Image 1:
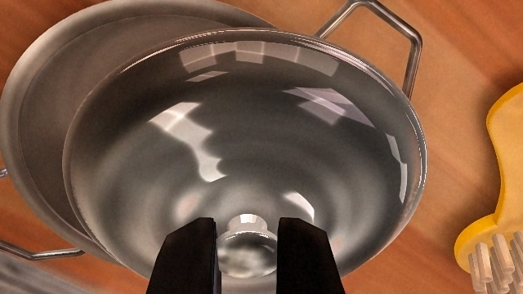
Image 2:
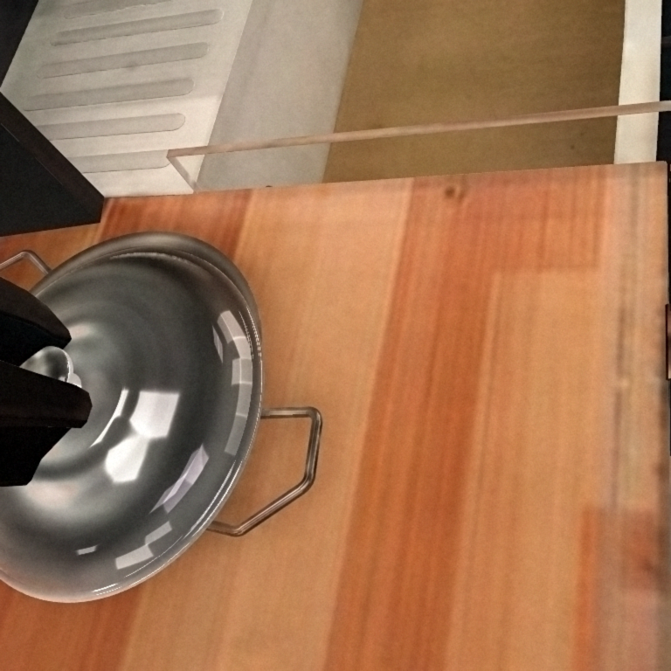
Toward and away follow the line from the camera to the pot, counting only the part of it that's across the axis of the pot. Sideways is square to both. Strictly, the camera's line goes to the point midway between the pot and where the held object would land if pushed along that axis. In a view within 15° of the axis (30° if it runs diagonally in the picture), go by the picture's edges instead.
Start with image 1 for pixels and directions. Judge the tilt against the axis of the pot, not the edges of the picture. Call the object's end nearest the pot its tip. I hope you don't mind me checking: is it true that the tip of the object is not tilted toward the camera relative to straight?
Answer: No
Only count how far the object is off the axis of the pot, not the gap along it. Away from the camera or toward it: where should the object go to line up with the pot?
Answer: Away from it
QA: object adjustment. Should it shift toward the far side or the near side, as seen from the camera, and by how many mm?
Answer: Far side, 2.9 mm
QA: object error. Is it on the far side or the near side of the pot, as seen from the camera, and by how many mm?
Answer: Near side, 2.9 mm
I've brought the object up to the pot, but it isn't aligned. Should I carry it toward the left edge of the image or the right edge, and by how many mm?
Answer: The left edge, 19.1 mm
